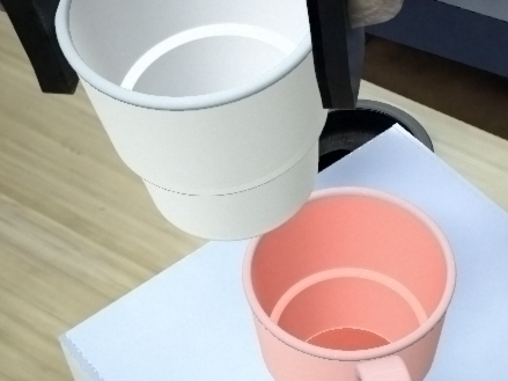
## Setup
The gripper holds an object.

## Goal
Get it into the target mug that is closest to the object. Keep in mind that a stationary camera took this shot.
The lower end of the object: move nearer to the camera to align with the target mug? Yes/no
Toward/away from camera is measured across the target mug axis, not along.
yes
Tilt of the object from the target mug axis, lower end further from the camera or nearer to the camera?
further
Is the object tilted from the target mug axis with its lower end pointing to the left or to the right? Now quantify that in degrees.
right, 3.4°
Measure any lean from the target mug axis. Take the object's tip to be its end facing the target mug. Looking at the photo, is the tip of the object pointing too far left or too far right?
It's pointing too far right.
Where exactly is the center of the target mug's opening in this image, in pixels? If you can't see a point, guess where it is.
[349, 266]
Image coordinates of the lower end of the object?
[234, 172]
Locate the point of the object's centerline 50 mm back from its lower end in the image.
[204, 47]
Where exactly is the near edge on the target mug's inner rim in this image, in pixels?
[357, 349]
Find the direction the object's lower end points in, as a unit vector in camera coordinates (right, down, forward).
[0.07, 0.51, 0.86]
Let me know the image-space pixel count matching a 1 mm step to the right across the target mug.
3.4
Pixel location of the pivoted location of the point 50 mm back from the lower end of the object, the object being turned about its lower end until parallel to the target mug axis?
[216, 32]
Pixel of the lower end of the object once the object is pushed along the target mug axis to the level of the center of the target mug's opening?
[241, 235]
